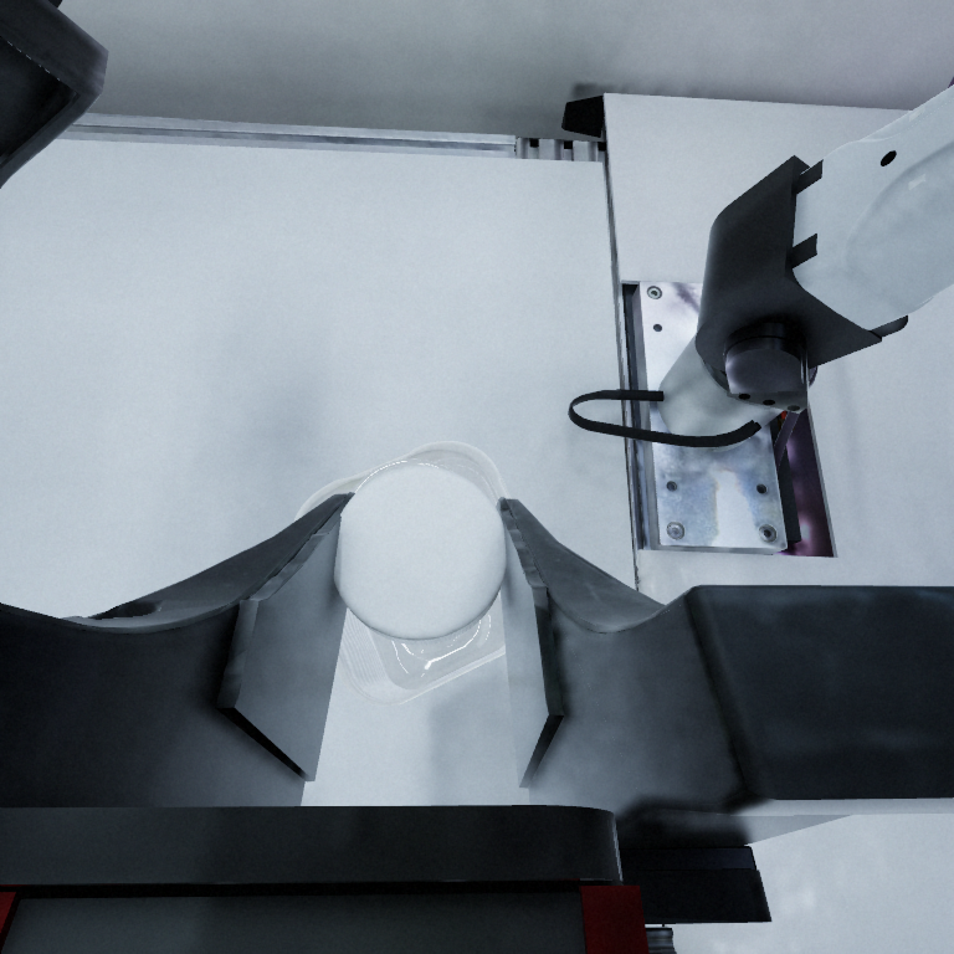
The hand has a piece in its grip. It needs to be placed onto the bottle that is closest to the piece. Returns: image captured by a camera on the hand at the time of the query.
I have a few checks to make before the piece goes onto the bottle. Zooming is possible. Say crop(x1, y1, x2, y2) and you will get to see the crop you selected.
crop(180, 290, 610, 720)
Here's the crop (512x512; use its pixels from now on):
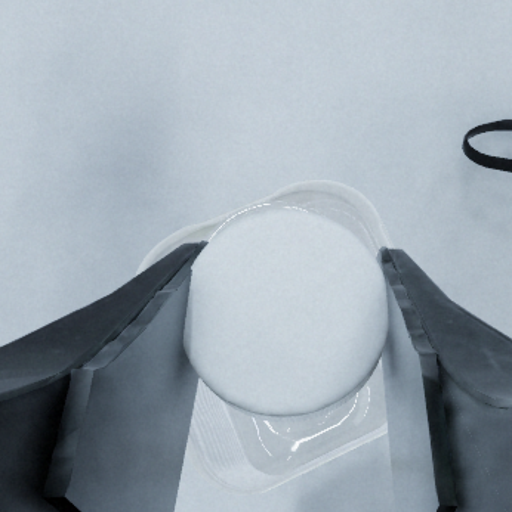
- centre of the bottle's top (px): (275, 277)
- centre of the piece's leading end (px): (288, 320)
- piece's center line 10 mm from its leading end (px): (285, 309)
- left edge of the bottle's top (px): (191, 276)
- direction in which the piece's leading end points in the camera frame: [-0.04, 0.34, 0.94]
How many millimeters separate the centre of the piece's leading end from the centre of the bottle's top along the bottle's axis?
Can't tell exactly from nearly end-on: roughly 0 to 9 mm. A side view would help.
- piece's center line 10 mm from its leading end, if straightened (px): (286, 310)
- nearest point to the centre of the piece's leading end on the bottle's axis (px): (273, 268)
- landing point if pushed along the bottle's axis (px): (289, 326)
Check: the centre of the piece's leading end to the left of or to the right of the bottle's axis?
right
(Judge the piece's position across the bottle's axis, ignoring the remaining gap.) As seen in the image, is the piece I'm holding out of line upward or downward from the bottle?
downward
